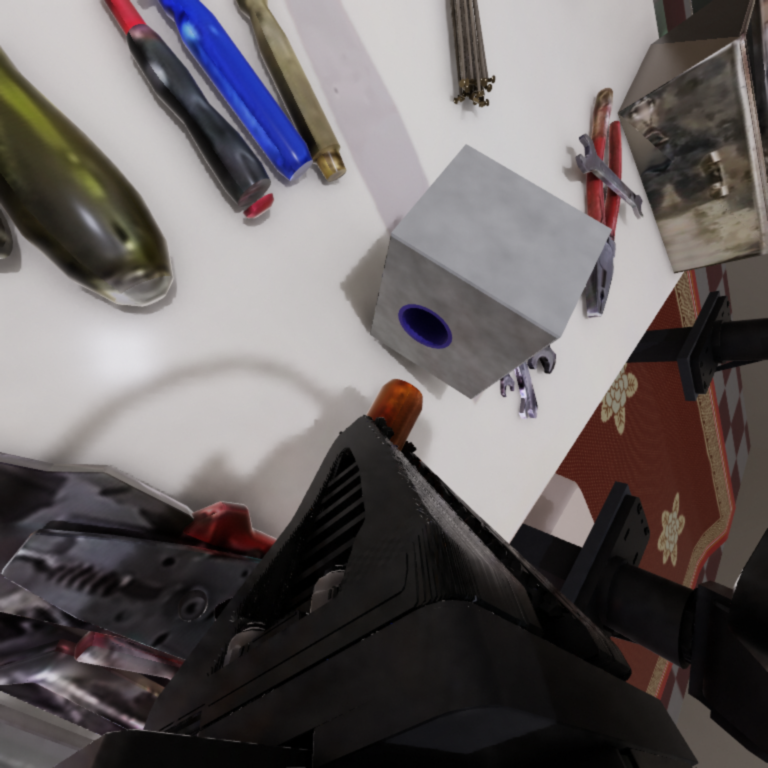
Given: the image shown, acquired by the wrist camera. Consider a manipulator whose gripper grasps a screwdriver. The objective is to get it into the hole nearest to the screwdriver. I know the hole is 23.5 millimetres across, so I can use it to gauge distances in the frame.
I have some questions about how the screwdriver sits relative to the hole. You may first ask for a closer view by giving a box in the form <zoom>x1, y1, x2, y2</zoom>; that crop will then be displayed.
<zoom>340, 260, 530, 450</zoom>
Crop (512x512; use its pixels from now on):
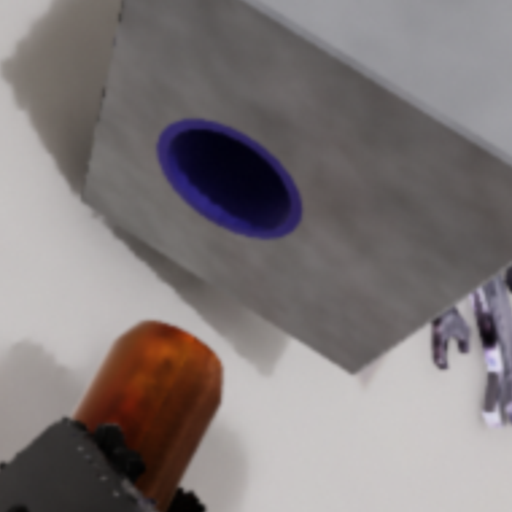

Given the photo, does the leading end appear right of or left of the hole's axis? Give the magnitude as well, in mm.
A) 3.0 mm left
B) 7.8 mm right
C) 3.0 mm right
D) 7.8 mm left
B

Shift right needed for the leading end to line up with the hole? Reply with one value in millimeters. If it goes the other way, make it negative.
-7.8

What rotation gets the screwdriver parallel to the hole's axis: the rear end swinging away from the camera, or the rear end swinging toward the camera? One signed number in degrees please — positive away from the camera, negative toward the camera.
2

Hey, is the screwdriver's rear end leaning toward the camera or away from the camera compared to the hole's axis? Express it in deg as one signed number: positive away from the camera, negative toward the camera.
-2

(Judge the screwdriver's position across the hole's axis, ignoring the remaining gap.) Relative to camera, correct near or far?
Far

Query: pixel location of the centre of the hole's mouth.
[227, 182]

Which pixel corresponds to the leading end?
[177, 350]

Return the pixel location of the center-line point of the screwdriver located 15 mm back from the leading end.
[129, 440]

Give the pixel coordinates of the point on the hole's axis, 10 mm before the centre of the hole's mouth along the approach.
[196, 227]

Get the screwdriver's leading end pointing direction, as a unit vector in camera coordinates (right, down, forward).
[0.45, -0.81, 0.38]

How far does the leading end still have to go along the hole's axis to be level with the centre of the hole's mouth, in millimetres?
32.7 mm

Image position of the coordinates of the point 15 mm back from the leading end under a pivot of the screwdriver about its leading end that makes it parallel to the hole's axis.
[121, 437]

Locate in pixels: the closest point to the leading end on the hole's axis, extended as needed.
[121, 338]

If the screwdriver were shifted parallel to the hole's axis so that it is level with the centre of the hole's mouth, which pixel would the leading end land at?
[284, 184]

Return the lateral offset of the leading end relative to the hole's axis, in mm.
11.6 mm
